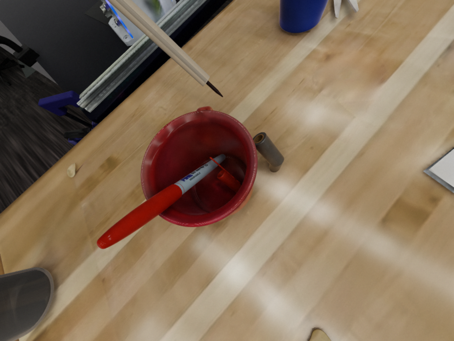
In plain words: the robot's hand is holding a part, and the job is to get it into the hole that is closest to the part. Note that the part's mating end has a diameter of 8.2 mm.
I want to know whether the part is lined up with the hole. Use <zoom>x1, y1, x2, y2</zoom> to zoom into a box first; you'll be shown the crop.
<zoom>160, 50, 290, 180</zoom>
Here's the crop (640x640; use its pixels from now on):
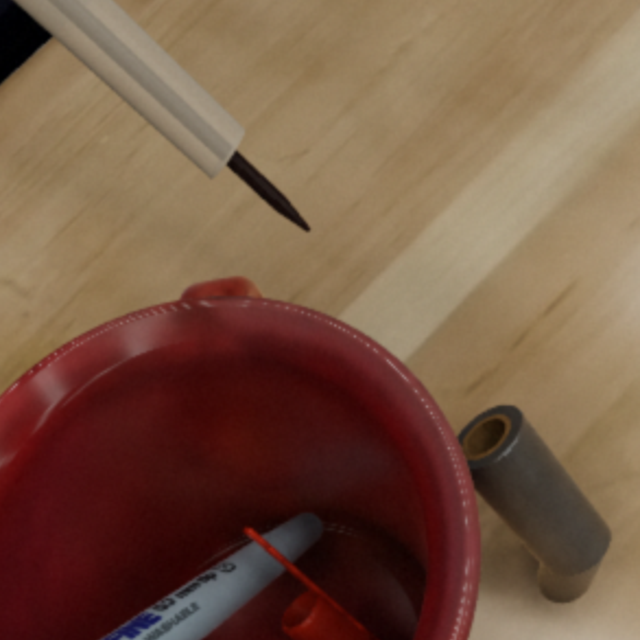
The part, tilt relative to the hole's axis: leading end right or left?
Right
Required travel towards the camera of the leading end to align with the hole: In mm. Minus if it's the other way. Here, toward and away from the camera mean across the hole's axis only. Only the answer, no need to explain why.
1.9
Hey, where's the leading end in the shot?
(309, 230)
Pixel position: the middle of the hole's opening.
(485, 437)
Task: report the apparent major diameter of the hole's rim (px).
48 px
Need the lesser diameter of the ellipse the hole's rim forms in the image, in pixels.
25 px
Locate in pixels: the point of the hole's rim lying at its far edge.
(477, 427)
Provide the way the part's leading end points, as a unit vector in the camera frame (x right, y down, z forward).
[0.73, 0.43, 0.53]
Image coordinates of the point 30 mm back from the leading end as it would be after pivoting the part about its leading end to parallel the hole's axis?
(161, 52)
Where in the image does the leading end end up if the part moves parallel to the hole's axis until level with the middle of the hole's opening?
(479, 435)
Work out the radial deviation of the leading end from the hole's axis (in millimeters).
2.0 mm
